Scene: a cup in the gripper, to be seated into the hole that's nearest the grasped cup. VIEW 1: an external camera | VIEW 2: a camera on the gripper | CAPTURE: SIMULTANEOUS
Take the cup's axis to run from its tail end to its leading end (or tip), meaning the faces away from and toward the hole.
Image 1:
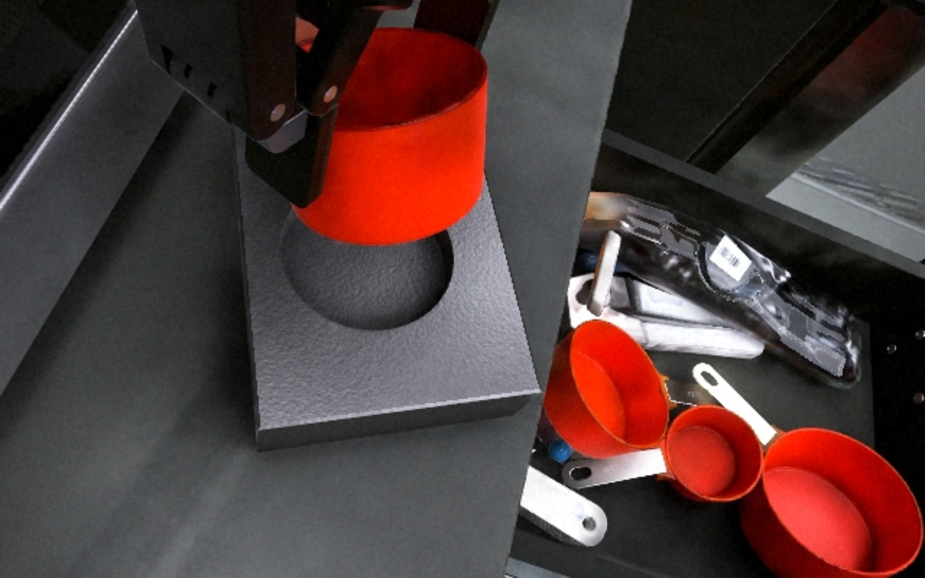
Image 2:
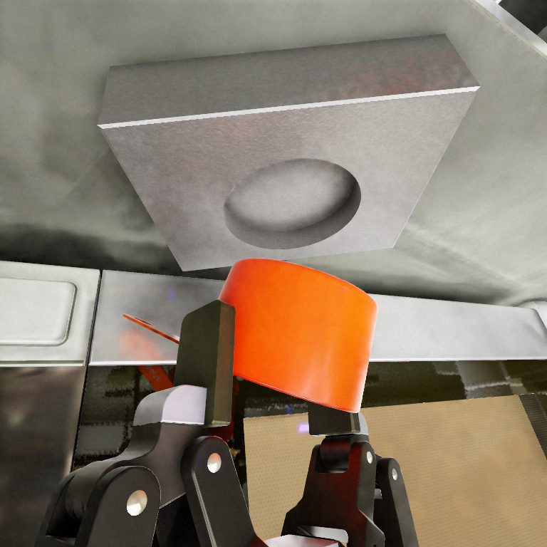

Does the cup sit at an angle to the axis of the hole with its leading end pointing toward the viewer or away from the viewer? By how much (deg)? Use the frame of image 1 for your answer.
19° toward
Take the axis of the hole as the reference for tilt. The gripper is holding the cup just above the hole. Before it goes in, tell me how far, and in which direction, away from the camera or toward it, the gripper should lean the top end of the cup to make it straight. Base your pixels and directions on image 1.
19 degrees, toward the camera
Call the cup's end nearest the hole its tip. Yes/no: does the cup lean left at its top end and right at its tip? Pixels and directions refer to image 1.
yes
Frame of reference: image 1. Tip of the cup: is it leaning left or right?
Right.
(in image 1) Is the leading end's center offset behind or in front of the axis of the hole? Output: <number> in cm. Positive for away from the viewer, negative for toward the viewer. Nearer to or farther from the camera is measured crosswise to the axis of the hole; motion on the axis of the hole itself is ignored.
0.06
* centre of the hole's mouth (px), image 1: x=369, y=249
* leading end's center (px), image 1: x=388, y=189
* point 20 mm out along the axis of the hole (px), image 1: x=378, y=221
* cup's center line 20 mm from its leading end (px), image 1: x=380, y=133
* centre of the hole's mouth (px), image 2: x=292, y=212
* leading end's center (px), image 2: x=303, y=286
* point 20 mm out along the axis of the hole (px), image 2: x=298, y=247
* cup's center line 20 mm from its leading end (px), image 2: x=289, y=333
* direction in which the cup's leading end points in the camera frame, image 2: [0.31, -0.92, 0.24]
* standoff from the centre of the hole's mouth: 3.90 cm
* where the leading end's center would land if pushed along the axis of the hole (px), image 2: x=290, y=211
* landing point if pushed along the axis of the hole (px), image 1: x=370, y=248
